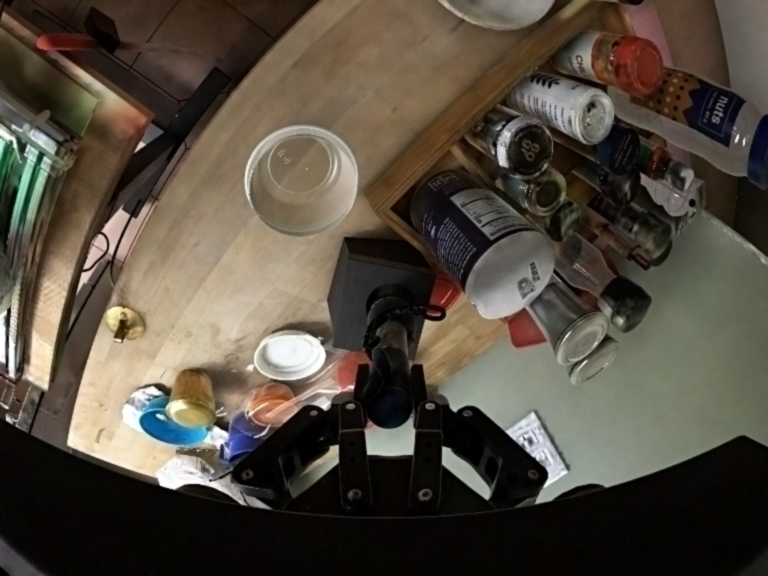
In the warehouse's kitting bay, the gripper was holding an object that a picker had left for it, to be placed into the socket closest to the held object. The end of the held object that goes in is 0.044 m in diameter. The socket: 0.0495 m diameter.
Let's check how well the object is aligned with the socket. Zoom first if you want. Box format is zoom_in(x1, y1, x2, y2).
zoom_in(300, 240, 470, 410)
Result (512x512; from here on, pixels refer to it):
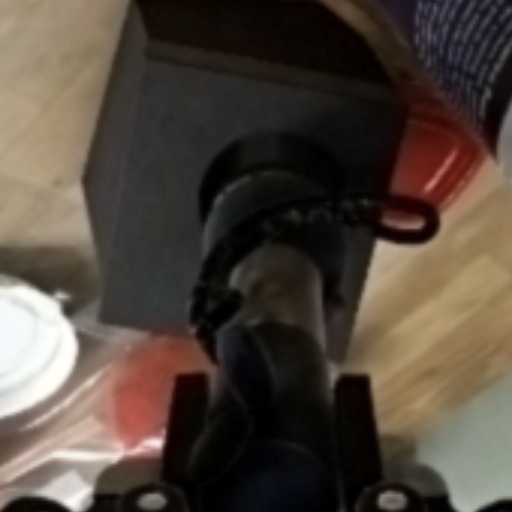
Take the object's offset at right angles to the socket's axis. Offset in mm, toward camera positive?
-3.1 mm
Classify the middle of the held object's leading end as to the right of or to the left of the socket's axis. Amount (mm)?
Left, 0.5 mm
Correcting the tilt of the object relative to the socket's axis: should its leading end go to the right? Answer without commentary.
No
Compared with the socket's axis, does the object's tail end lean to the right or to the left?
Left
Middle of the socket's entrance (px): (275, 203)
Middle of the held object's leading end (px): (277, 224)
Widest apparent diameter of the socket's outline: 153 px
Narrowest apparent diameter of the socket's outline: 143 px
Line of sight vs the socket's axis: 20.2 degrees
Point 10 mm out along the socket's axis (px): (277, 214)
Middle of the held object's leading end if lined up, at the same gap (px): (277, 214)
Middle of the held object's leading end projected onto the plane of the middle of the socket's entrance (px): (275, 212)
